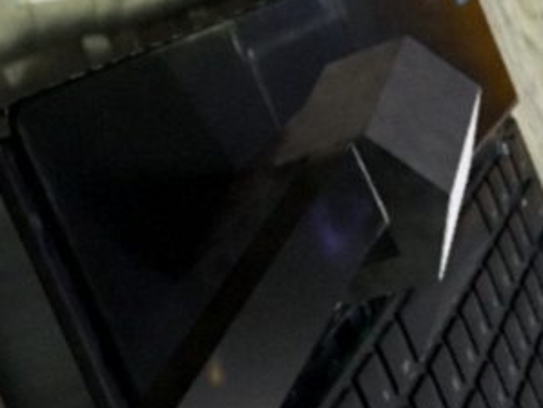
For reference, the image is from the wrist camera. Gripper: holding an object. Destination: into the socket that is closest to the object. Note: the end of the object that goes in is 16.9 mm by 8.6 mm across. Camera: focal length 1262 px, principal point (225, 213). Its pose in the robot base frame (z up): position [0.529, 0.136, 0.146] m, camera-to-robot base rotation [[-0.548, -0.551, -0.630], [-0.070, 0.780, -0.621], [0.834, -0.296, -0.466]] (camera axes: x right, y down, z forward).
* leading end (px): (351, 186)
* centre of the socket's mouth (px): (357, 223)
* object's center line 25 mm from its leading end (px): (297, 273)
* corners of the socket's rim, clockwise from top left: (311, 190), (360, 174), (402, 256), (354, 270)
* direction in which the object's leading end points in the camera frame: [0.42, -0.58, 0.70]
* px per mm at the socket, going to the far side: 4.6
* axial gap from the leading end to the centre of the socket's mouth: 7.5 mm
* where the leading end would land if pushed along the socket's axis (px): (359, 165)
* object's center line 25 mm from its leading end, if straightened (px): (320, 263)
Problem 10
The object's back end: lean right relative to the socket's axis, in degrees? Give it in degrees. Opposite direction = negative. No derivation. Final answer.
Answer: -6.8
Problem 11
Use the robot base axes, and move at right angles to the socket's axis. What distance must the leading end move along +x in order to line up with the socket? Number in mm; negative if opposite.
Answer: -9.9
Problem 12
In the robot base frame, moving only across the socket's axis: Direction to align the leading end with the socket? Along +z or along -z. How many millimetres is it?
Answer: 5.9 mm -z
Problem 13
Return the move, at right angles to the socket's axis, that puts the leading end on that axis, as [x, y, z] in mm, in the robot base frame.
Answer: [-9.9, 4.2, -5.9]
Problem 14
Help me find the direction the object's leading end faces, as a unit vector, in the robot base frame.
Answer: [-0.35, -0.91, 0.19]
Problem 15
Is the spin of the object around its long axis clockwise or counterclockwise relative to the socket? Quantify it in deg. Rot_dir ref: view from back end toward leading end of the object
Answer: 0.7° clockwise
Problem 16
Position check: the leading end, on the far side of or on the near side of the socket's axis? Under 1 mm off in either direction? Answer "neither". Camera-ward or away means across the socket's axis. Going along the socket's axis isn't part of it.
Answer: near side
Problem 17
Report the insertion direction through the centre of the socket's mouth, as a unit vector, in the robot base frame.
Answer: [-0.39, -0.92, 0.00]
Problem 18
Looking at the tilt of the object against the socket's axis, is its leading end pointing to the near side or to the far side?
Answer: near side
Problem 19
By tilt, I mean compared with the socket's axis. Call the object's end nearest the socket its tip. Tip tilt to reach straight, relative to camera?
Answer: 9.0° away from the camera.
